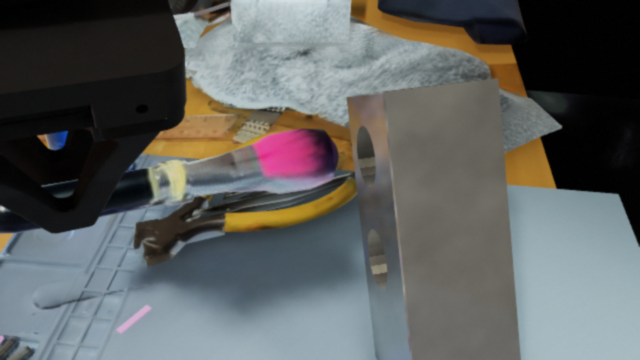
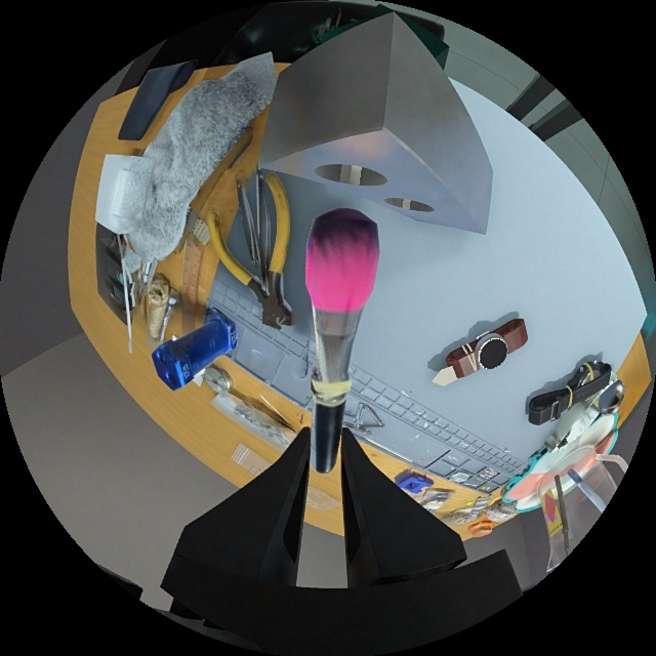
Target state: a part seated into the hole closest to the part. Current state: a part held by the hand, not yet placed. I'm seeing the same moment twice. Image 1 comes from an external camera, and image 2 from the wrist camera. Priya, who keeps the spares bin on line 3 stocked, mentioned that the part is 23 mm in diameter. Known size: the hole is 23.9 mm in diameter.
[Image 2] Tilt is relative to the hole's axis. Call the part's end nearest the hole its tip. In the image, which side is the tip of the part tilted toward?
Left
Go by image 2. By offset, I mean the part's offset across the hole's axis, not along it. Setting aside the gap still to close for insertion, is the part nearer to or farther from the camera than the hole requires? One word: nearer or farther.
nearer
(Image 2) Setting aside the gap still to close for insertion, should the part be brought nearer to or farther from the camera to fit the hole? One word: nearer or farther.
farther
